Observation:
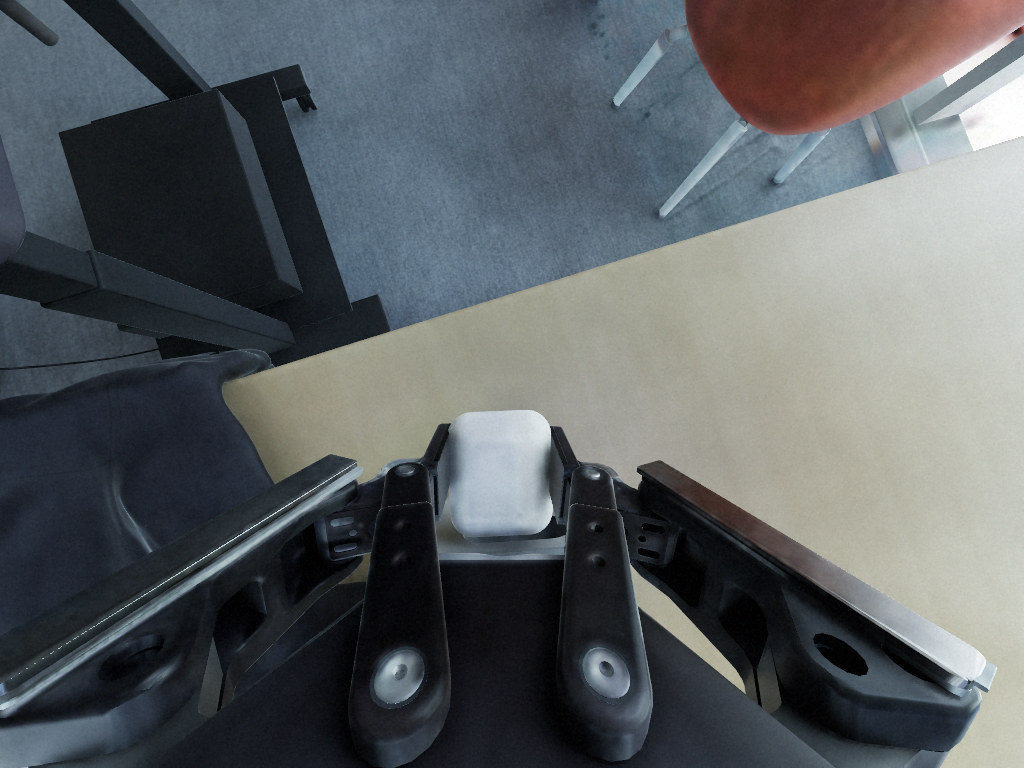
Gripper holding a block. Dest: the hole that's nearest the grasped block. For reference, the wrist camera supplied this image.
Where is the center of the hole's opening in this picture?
(517, 528)
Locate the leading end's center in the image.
(502, 531)
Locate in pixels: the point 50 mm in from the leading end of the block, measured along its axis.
(498, 414)
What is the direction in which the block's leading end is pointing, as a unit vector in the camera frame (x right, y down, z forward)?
[0.03, 1.00, 0.09]
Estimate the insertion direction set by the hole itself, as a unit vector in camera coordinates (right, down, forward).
[0.05, 1.00, -0.06]
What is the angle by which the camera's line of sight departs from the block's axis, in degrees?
60°
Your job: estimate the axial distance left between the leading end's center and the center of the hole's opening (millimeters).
1.1 mm
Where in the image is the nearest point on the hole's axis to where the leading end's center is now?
(517, 525)
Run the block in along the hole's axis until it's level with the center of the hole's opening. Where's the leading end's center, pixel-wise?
(502, 534)
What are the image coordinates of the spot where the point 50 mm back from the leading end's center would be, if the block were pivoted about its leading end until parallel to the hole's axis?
(496, 412)
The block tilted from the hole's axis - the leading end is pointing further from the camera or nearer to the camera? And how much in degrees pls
Further, 9°
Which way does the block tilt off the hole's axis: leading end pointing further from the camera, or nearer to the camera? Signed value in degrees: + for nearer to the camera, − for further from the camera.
-9
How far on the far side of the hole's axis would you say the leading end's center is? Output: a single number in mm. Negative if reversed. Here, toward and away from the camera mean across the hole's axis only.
-5.5
